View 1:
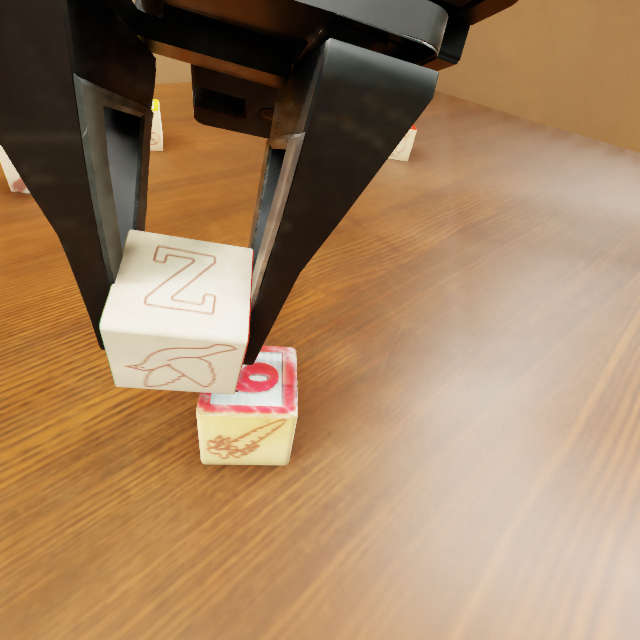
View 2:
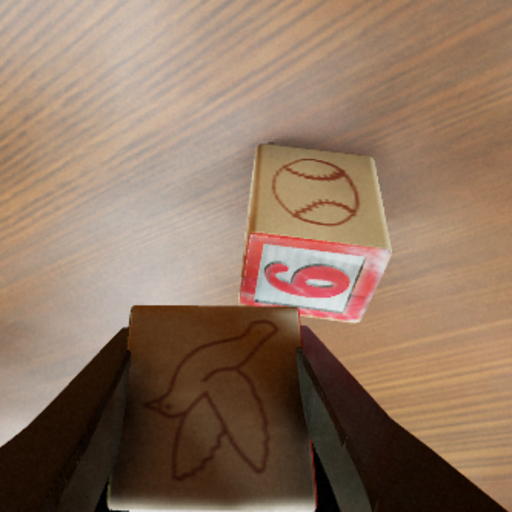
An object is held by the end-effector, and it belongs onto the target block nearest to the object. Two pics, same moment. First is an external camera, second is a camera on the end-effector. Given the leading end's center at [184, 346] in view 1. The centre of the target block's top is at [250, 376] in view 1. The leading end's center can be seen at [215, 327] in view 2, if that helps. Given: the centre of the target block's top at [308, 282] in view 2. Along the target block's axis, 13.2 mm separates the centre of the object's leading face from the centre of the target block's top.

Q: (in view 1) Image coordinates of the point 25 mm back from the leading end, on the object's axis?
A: [186, 292]
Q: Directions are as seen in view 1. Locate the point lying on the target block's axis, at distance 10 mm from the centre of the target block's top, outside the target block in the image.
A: [251, 355]
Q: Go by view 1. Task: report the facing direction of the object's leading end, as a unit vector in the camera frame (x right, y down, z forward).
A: [-0.27, 0.57, 0.77]
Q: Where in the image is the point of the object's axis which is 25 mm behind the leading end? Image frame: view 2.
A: [213, 476]
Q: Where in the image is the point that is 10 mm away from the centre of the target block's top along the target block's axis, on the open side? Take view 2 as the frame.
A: [309, 324]
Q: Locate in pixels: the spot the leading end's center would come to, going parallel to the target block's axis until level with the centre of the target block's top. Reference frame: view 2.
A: [223, 272]
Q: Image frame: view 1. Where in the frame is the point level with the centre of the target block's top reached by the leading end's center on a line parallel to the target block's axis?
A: [187, 375]
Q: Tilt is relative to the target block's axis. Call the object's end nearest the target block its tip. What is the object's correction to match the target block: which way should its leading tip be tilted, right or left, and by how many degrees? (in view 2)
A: Right, 6 degrees
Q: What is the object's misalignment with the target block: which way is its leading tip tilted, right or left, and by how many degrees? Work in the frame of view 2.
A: Left, 6 degrees
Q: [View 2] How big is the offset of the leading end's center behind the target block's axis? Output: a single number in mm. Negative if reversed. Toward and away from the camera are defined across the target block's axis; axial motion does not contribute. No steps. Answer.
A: -1.0
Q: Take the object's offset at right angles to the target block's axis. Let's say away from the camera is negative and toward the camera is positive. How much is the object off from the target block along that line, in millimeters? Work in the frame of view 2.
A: +1.0 mm
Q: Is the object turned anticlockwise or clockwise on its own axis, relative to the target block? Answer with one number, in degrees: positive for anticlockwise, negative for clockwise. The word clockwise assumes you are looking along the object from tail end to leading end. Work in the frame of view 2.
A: 2
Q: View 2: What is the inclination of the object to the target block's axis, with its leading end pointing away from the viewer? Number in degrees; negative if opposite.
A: -13
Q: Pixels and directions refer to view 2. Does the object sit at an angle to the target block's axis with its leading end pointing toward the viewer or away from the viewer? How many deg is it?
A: toward, 13°
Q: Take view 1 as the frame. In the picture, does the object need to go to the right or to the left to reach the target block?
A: It needs to go to the right.
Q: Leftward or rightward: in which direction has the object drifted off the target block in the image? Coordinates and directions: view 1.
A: Leftward
